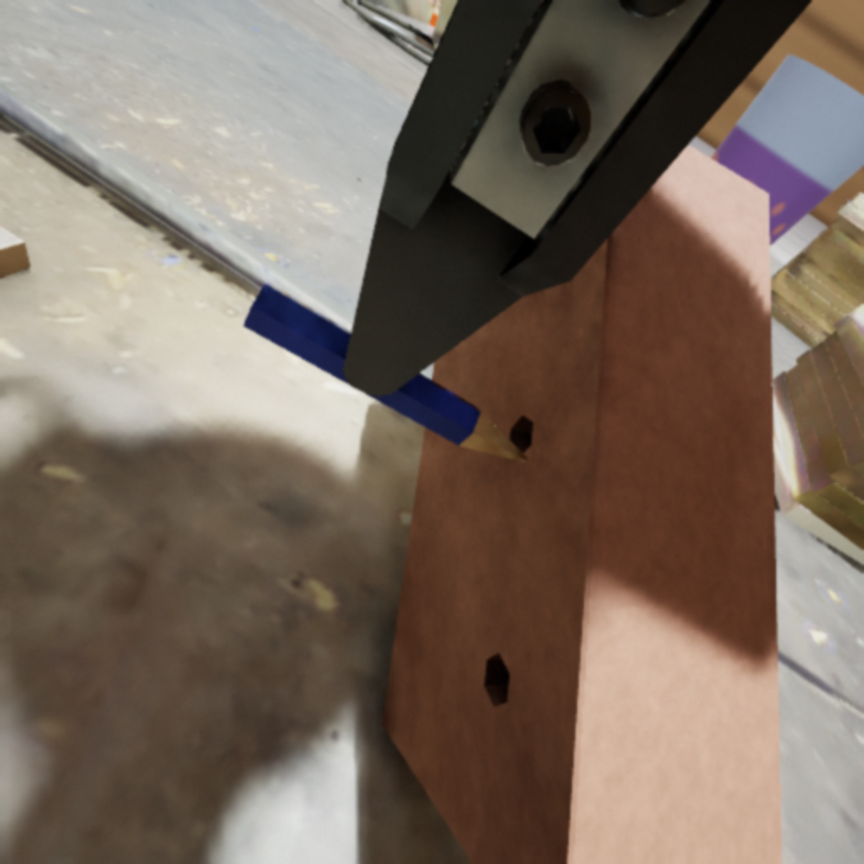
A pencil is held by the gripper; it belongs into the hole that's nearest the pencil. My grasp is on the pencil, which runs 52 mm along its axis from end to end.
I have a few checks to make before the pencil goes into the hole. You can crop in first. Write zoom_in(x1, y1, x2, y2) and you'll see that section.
zoom_in(340, 300, 620, 580)
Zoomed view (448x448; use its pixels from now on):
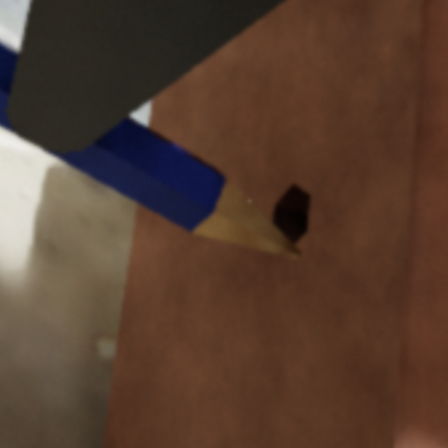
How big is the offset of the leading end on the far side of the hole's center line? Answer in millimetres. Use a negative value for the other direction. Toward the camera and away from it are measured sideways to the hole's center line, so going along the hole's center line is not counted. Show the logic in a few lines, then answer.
Leading end at (297, 254), hole at (290, 217)
Gap along the axis ≈ 2.4 mm
Pushed straight in, it lands at (315, 258)
Its miss has a component of 33.6 px towards the camera
Scale that way ≈ 4.61 px/mm
Offset = 33.6 / 4.61 = 7.3 mm
=> -7.3
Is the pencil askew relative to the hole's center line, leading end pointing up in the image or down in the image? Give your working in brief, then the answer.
Leading end at (297, 254)
20 mm back along its center line: (154, 171)
If it were straight, that would be at (138, 219)
The difference has a component of 50.2 px up in the image
At about 9.46 px/mm, that's 50.2 / 9.46 = 5.3 mm
Its tail end leans asin(5.3 / 20) = 15° that way, so its leading end points down in the image
=> down
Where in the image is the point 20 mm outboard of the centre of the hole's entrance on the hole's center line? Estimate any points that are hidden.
(144, 183)
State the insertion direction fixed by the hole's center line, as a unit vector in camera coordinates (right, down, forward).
[0.91, 0.20, 0.36]
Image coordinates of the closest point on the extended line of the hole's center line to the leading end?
(273, 213)
